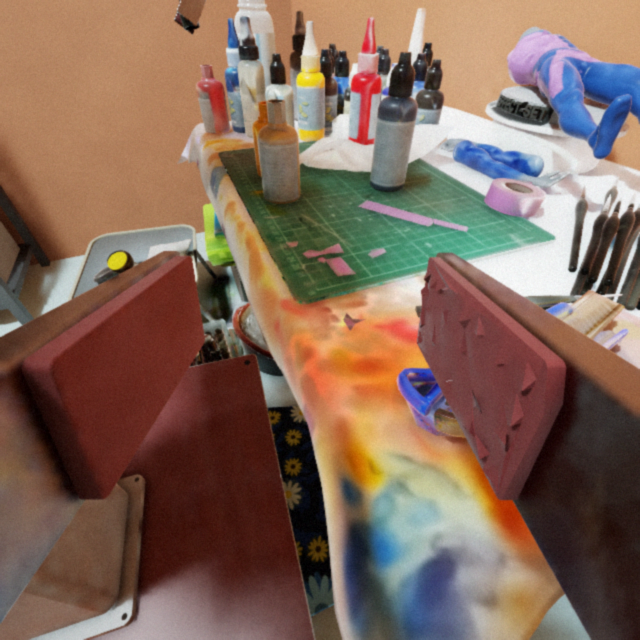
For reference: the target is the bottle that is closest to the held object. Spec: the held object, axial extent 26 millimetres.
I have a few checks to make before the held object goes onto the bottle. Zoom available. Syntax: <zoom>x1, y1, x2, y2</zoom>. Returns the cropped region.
<zoom>150, 0, 250, 100</zoom>
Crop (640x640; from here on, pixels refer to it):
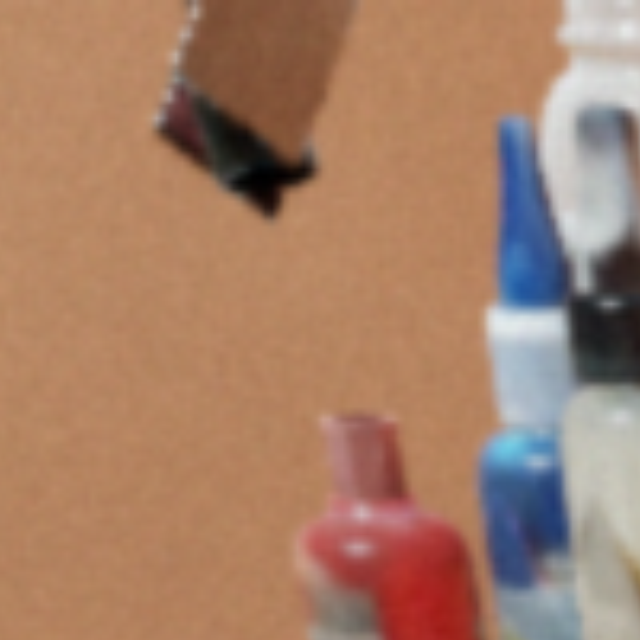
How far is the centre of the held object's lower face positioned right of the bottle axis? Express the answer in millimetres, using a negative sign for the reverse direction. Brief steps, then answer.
Bottom at (269,177), bottle at (358,420)
Gap along the axis ≈ 36.1 mm
Pushed straight on, it lands at (315,418)
Its miss has a component of 41.9 px left
Scale that way ≈ 5.23 px/mm
Offset = 41.9 / 5.23 = 8.0 mm
So: -8.0
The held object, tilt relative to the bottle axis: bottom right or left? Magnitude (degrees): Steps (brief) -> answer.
Bottom at (269,177)
10 mm back along its center line: (248,108)
If it were straight, that would be at (255,105)
The difference has a component of 7.6 px left
At about 5.67 px/mm, that's 7.6 / 5.67 = 1.3 mm
Its top leans asin(1.3 / 10) = 7° that way, so its bottom points right
So: 7° right
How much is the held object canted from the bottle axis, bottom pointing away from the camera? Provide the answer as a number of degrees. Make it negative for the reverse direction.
-17
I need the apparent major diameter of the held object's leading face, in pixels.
103
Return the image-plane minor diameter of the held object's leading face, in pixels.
32
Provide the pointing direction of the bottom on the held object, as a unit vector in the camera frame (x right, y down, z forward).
[0.20, 0.85, 0.49]
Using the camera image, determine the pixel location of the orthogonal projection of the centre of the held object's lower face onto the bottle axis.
(314,178)
